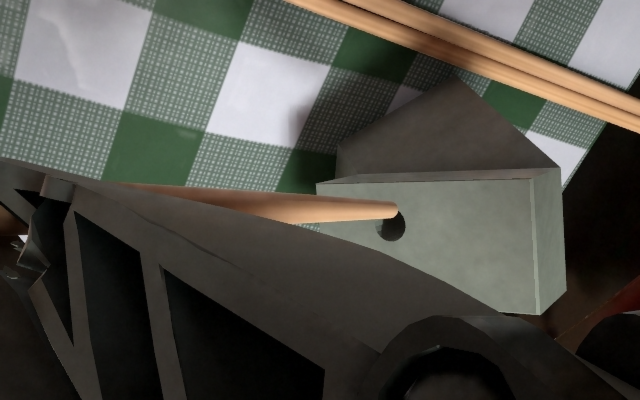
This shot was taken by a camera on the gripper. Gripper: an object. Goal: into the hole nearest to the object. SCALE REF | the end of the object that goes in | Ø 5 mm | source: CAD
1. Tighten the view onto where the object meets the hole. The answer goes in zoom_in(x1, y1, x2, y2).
zoom_in(290, 110, 470, 290)
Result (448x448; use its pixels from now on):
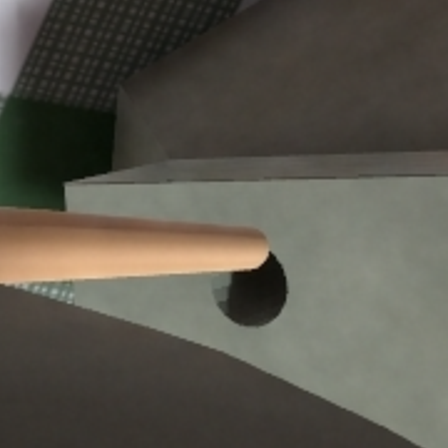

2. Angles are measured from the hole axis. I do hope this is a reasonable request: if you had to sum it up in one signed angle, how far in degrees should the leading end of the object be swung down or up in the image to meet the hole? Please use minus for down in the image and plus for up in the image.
+6°

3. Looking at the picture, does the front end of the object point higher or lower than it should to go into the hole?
lower

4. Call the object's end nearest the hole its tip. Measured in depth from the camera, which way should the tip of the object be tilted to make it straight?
Toward the camera

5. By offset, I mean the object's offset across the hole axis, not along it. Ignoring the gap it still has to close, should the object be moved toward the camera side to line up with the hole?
No

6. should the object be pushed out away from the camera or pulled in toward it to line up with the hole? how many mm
pushed out away from the camera, 7.9 mm

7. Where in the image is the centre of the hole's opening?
(248, 284)

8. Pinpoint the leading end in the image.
(252, 248)

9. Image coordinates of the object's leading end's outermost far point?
(233, 254)

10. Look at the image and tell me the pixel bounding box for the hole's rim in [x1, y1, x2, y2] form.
[210, 242, 287, 327]

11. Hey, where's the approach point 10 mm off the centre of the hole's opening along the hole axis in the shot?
(205, 300)

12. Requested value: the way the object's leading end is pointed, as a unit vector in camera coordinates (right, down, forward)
[0.44, 0.02, 0.90]

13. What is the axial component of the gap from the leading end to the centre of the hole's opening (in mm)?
10.7

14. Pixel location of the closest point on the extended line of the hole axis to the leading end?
(201, 301)

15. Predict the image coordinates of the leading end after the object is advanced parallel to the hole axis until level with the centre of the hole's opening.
(297, 233)

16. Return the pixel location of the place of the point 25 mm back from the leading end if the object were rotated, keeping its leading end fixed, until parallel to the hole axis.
(127, 288)
